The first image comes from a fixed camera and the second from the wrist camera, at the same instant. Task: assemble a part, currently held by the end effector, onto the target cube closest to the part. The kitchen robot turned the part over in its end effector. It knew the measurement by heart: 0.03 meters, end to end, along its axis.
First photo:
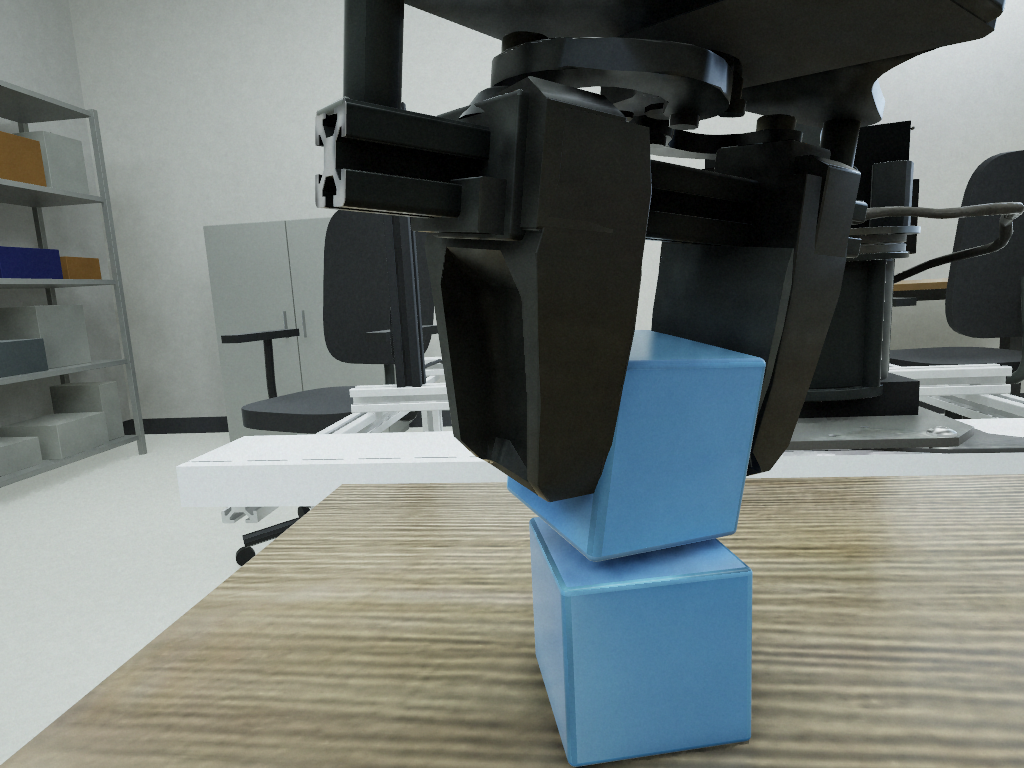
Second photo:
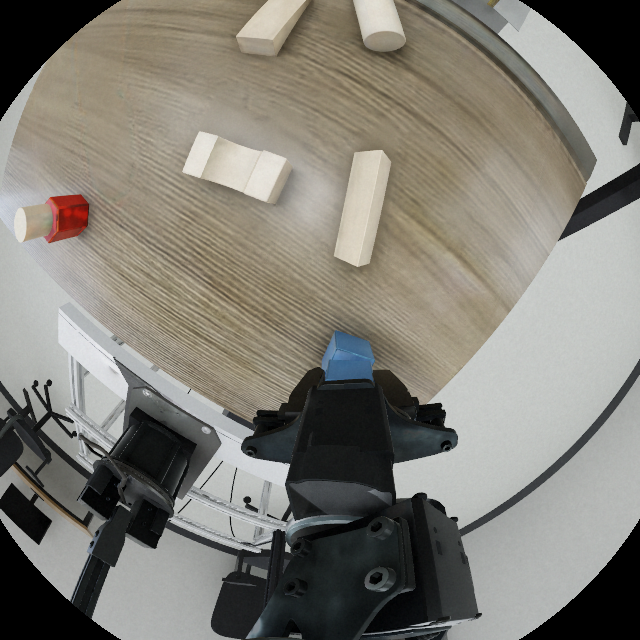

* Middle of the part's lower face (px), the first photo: (615, 511)
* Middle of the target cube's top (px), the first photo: (628, 539)
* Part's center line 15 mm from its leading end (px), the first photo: (625, 429)
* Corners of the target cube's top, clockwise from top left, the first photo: (527, 516), (677, 501), (758, 569), (560, 591)
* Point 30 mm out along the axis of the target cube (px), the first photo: (624, 365)
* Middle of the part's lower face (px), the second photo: (348, 378)
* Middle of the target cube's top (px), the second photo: (347, 371)
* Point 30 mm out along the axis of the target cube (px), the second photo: (351, 399)
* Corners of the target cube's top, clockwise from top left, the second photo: (336, 347), (376, 360), (358, 392), (320, 381)
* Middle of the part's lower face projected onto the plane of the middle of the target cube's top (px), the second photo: (348, 374)
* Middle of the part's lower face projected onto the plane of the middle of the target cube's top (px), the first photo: (616, 534)
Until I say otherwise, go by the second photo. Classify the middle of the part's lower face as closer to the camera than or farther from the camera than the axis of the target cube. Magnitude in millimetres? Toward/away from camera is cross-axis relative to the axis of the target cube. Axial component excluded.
2.9 mm farther
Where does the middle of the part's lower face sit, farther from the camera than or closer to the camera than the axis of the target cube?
Farther
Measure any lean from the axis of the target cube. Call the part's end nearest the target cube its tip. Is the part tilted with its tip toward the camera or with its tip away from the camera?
It's tilted 8° with its tip away from the camera.
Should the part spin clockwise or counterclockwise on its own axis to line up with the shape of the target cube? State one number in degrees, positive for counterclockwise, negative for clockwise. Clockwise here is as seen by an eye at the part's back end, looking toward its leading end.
-20
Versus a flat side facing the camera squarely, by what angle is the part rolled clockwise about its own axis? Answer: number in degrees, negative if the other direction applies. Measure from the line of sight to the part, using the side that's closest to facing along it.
+3
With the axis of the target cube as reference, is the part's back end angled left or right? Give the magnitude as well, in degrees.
3° left
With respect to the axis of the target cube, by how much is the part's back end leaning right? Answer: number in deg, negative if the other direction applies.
-3
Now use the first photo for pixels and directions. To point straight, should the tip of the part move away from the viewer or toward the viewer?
toward
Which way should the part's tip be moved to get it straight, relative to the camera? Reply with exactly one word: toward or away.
toward
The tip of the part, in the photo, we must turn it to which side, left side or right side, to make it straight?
right
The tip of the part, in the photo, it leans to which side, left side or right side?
left
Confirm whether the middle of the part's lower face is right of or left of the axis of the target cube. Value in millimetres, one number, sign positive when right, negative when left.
-2.1
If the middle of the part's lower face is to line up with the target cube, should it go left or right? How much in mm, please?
2.1 mm right
